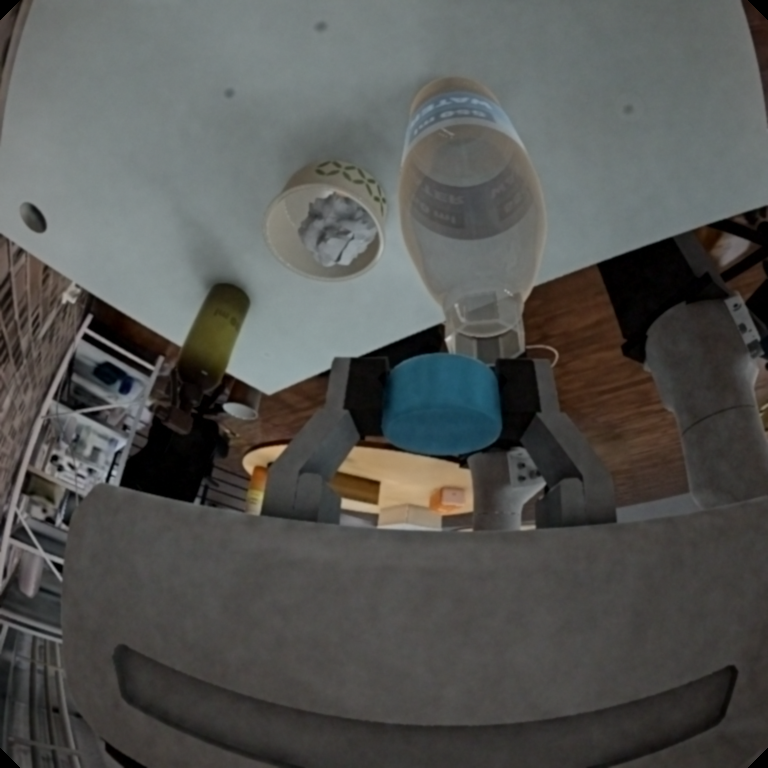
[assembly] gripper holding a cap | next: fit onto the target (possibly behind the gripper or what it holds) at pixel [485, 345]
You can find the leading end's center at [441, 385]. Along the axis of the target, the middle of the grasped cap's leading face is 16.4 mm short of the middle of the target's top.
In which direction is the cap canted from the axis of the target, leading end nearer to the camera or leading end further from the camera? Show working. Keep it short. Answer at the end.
Leading end at [441, 385]
10 mm back along its center line: [441, 417]
If it were straight, that would be at [440, 418]
The difference has a component of 0.5 px nearer to the camera
At about 1.63 px/mm, that's 0.5 / 1.63 = 0.3 mm
Its rear end leans asin(0.3 / 10) = 2° that way, so its leading end points further from the camera
Answer: Further

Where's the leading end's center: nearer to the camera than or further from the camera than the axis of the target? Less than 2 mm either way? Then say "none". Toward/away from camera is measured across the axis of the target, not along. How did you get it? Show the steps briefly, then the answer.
Leading end at [441, 385], target at [485, 345]
Gap along the axis ≈ 16.4 mm
Pushed straight on, it lands at [442, 337]
Its miss has a component of 8.8 px nearer to the camera
Scale that way ≈ 1.99 px/mm
Offset = 8.8 / 1.99 = 4.4 mm
Answer: Nearer

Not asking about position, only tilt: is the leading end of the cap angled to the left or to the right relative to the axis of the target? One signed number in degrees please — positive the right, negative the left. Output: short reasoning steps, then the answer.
Leading end at [441, 385]
10 mm back along its center line: [441, 417]
If it were straight, that would be at [440, 418]
The difference has a component of 1.3 px to the right
At about 3.81 px/mm, that's 1.3 / 3.81 = 0.3 mm
Its rear end leans asin(0.3 / 10) = 2° that way, so its leading end points to the left
Answer: -2
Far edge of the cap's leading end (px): [444, 411]
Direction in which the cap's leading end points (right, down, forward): [0.08, -0.85, 0.53]
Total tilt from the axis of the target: 3°
